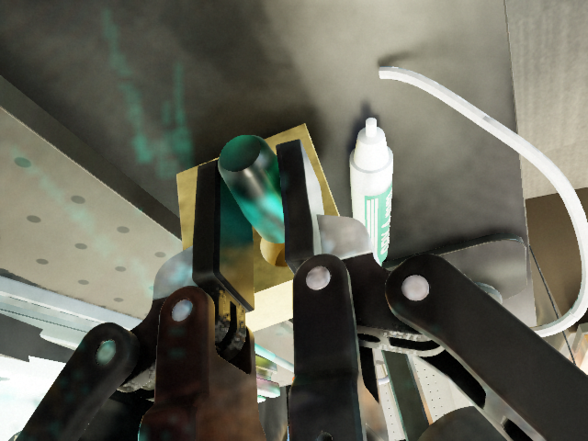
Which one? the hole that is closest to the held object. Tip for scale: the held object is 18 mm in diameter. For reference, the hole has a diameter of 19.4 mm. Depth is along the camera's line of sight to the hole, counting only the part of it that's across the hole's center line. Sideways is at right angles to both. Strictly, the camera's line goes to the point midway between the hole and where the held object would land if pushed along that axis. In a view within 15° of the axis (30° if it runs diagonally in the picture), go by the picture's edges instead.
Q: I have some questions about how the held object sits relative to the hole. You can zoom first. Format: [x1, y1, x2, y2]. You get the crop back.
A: [190, 80, 390, 280]
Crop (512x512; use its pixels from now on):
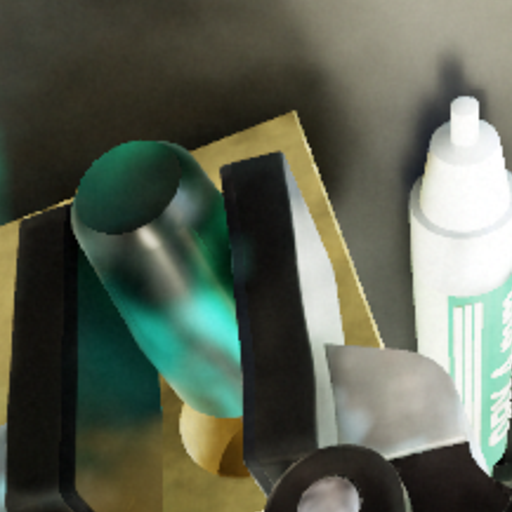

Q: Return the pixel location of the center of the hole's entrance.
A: x=252, y=410

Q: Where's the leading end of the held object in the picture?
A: x=237, y=351

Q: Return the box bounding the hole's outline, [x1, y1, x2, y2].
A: [180, 347, 326, 477]

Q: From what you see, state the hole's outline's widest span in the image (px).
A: 153 px

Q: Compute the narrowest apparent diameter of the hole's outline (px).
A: 122 px

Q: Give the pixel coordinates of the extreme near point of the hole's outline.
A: x=284, y=466

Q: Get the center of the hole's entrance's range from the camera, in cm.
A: 14.6 cm

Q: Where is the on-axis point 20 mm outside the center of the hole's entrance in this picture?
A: x=199, y=321

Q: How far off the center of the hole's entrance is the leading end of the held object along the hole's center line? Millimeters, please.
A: 10.0 mm

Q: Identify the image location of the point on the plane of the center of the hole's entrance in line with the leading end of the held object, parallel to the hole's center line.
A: x=261, y=393

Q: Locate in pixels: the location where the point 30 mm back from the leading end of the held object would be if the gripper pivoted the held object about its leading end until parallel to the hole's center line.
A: x=145, y=187

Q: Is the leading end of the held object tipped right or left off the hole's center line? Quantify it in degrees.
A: right, 4°

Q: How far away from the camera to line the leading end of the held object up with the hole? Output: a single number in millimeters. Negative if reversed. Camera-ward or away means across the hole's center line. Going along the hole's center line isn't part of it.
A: -1.6

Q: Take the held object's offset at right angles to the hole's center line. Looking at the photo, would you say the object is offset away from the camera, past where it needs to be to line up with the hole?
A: Yes

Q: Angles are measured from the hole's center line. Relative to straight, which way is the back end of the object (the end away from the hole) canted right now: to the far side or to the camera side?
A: Camera side

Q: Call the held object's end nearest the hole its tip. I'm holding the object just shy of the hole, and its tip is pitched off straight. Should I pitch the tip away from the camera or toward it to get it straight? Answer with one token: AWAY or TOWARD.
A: TOWARD

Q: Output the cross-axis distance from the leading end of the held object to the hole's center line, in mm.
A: 2.6 mm
